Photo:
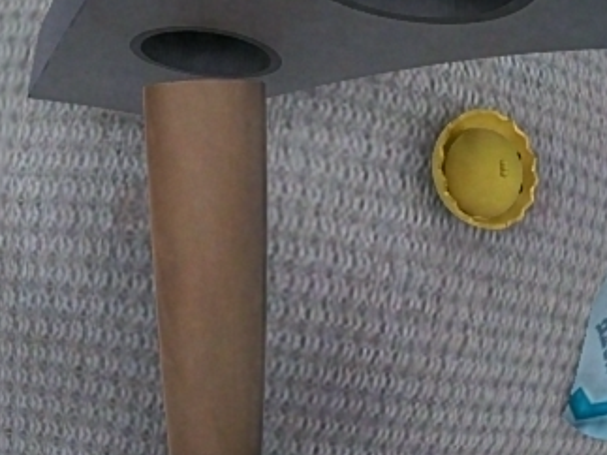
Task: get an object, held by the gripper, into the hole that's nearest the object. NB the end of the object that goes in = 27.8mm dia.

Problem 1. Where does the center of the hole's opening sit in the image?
[205, 55]
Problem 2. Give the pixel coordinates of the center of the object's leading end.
[204, 84]
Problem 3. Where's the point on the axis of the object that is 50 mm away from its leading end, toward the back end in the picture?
[211, 289]
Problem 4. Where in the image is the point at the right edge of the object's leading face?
[265, 83]
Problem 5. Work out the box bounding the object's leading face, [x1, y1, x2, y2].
[142, 79, 265, 88]
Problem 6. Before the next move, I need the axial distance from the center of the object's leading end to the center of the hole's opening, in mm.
5.4 mm
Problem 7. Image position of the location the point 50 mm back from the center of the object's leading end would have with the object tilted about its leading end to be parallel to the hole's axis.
[177, 300]
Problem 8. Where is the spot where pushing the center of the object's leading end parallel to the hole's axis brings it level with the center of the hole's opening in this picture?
[207, 62]
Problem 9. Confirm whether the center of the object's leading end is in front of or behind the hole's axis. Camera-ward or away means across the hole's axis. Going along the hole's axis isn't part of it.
behind
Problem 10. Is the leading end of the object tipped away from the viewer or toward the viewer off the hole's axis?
toward
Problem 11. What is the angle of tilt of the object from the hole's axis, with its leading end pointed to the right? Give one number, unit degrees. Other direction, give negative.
-9
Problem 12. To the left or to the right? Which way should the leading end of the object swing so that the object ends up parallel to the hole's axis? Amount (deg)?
right, 9°
